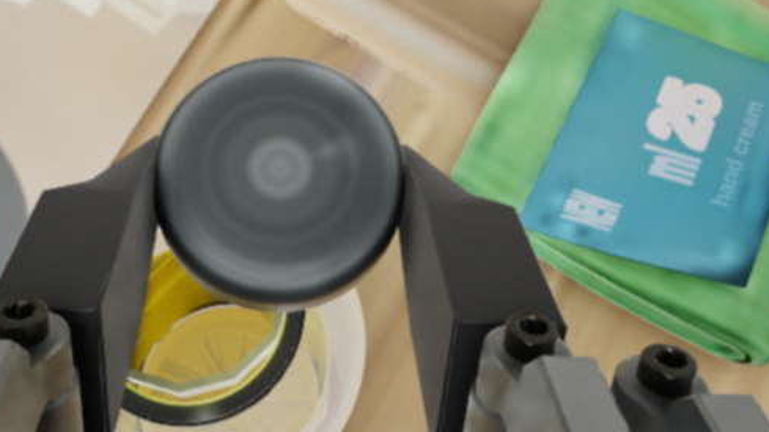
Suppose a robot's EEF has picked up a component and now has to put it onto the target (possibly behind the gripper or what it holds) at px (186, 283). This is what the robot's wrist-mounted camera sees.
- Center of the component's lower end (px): [279, 190]
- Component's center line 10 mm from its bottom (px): [279, 174]
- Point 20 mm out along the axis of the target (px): [175, 254]
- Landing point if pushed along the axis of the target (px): [278, 200]
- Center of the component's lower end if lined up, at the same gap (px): [183, 276]
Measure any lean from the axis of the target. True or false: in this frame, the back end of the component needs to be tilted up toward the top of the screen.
True
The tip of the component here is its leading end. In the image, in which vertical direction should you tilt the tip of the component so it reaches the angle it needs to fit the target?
Down
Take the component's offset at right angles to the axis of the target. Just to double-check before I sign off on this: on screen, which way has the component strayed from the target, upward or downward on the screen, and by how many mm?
Upward, 14.8 mm
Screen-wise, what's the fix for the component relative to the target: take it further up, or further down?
Take it further down on the screen.
